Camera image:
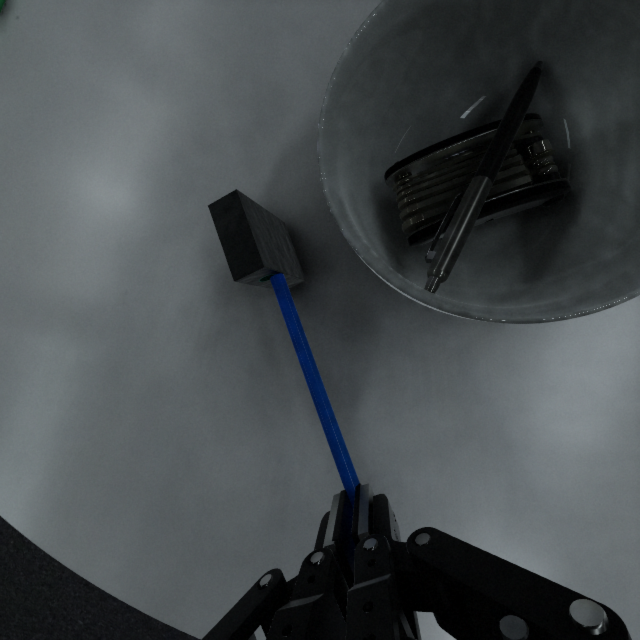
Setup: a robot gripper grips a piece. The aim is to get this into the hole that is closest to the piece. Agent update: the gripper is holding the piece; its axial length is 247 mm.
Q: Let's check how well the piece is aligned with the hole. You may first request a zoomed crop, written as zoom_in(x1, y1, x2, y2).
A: zoom_in(230, 240, 330, 340)
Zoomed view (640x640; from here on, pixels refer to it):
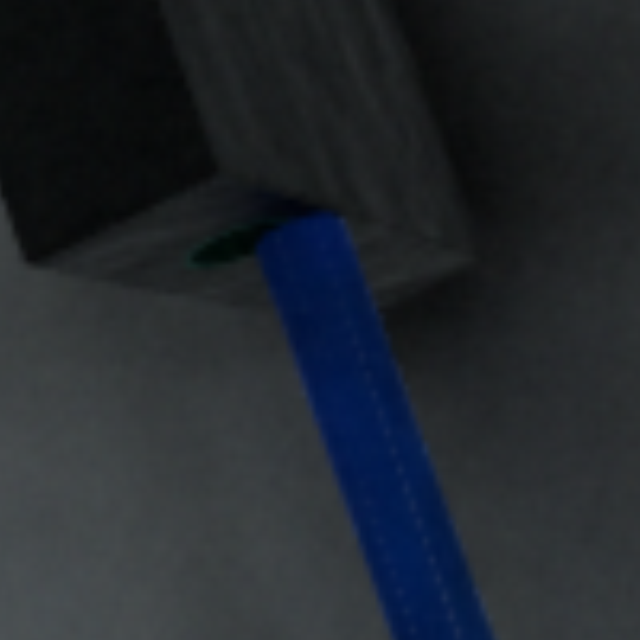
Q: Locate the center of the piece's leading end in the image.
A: (300,236)
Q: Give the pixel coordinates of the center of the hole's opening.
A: (241,243)
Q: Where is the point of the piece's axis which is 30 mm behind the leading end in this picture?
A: (418,558)
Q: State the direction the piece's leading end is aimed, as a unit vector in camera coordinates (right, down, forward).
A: [-0.35, -0.92, 0.19]
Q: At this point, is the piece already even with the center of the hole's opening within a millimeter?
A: Yes
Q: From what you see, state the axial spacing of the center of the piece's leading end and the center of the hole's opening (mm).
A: 0.8 mm
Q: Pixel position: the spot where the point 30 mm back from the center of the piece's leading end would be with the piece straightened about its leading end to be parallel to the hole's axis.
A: (417,563)
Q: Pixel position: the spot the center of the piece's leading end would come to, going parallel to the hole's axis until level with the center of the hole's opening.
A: (296,227)
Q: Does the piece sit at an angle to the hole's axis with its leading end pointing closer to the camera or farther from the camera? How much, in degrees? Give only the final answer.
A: Farther, 5 degrees
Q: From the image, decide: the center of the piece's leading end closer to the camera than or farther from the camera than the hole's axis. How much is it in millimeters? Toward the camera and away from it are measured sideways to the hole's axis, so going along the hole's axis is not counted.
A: Farther, 0.6 mm
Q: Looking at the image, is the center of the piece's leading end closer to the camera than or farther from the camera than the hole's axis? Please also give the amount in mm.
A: Farther, 0.6 mm
